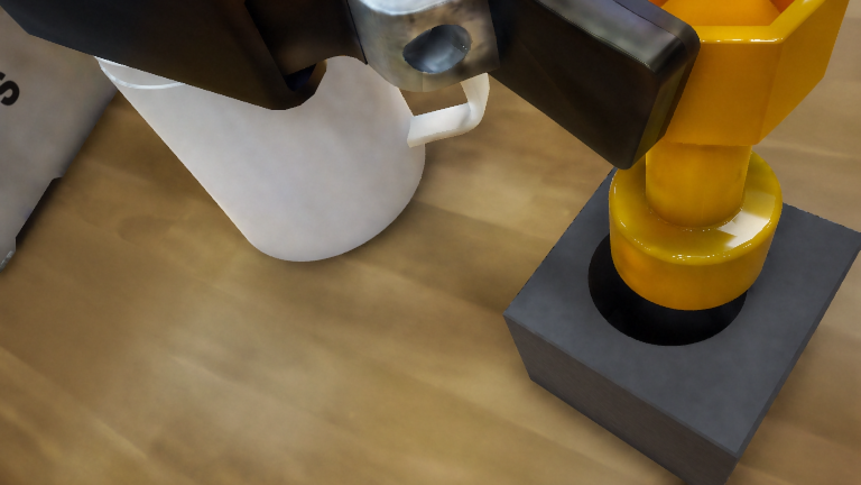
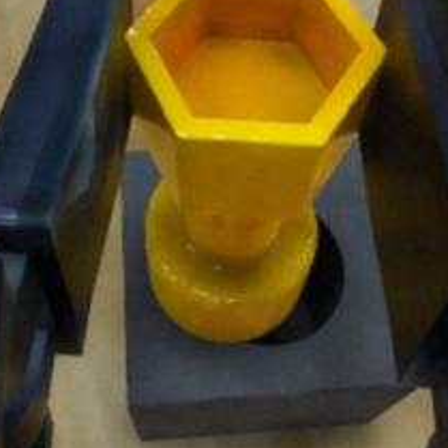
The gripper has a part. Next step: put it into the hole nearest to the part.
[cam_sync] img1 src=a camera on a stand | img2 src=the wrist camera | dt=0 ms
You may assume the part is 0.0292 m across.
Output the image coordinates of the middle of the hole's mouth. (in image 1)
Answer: (664, 276)
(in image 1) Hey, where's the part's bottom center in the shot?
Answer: (684, 248)
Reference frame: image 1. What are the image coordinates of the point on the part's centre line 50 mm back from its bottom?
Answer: (706, 68)
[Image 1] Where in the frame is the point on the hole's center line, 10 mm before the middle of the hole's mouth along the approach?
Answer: (666, 251)
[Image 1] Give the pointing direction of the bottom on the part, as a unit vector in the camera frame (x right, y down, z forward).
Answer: [0.27, 0.51, 0.82]
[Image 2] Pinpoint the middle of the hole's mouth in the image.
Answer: (264, 264)
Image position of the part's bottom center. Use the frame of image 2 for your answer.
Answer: (225, 265)
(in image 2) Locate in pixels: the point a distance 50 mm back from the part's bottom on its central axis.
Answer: (243, 124)
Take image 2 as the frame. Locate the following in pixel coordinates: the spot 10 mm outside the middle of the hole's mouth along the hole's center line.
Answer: (270, 244)
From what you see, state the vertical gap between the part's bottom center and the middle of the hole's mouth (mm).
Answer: 0.3 mm
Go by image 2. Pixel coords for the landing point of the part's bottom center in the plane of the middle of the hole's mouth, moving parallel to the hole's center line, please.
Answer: (225, 266)
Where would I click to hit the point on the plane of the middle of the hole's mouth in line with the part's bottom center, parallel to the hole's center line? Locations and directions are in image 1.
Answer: (684, 248)
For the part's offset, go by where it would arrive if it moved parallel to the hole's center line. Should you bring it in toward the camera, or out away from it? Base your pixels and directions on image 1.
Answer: In toward the camera
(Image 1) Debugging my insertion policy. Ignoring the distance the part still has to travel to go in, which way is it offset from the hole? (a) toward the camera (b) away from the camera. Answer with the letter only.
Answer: b
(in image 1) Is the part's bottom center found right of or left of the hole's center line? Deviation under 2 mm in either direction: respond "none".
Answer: Right
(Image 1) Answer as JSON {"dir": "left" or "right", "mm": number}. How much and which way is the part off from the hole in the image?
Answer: {"dir": "right", "mm": 3.3}
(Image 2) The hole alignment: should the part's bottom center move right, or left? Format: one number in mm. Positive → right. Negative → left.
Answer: +7.2
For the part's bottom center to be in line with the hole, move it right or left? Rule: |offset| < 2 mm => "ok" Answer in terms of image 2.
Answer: Right
